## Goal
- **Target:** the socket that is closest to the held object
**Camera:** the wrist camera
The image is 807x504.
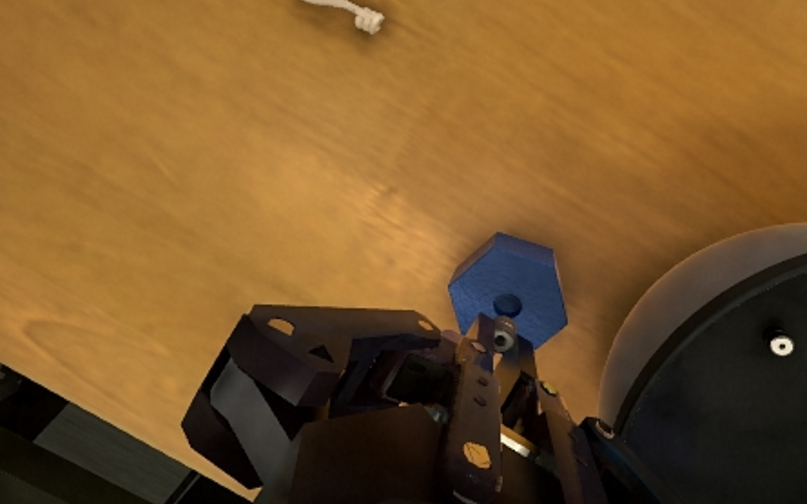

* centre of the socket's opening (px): (507, 306)
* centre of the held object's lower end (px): (502, 327)
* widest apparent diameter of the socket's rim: 28 px
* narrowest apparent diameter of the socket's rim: 26 px
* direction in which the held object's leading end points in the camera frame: [0.10, -0.22, 0.97]
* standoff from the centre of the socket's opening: 25.0 mm
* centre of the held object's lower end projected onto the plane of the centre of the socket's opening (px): (507, 299)
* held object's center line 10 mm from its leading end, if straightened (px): (500, 341)

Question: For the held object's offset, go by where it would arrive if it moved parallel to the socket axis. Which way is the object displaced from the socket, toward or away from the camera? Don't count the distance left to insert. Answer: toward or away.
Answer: toward

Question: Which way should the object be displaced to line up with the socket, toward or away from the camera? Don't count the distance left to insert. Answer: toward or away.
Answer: away

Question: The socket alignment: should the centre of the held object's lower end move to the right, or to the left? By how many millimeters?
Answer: 0.7 mm right
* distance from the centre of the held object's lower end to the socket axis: 3.4 mm
